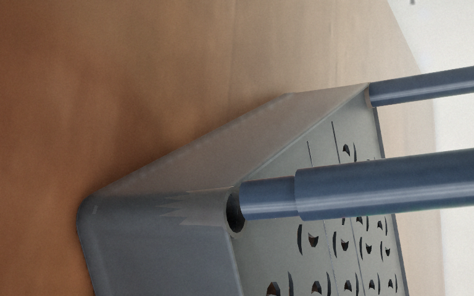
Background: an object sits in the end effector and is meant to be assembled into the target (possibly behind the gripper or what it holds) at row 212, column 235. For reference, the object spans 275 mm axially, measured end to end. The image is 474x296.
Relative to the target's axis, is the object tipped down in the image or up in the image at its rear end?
up

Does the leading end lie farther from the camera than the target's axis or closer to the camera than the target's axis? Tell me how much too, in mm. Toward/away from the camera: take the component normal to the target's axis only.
0.8 mm closer

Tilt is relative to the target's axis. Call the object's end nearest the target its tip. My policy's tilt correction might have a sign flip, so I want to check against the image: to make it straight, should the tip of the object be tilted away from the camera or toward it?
The tip should be tilted away from the camera.

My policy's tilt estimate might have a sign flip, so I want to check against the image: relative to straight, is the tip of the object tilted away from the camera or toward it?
The tip is tilted toward the camera.
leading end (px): (246, 200)
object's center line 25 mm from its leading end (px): (324, 192)
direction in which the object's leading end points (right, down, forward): [-0.92, 0.13, 0.36]
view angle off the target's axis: 62°

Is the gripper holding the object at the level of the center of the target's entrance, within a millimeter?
no
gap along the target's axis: 4.5 mm
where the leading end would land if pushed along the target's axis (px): (233, 201)
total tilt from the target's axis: 6°
